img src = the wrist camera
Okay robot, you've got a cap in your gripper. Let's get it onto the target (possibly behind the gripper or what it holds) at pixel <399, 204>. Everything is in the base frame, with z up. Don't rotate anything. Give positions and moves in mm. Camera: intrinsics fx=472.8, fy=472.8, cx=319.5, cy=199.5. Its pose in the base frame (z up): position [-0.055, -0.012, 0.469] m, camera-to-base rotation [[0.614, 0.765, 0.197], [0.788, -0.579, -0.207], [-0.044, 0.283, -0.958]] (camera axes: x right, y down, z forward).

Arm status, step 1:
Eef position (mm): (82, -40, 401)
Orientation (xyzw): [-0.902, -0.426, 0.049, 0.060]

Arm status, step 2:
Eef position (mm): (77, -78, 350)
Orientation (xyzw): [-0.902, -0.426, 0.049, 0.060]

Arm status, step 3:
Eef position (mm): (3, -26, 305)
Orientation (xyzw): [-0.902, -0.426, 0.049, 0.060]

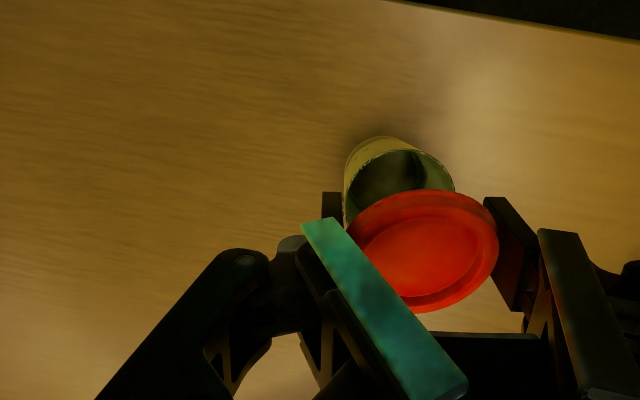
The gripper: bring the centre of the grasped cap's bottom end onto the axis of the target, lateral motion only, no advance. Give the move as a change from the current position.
(-5, 1, 0)

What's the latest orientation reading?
[-0.902, -0.426, 0.049, 0.060]

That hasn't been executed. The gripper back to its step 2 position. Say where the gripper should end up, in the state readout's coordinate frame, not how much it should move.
(77, -78, 350)

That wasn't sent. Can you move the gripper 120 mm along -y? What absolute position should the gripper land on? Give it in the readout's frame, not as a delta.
(3, -146, 305)
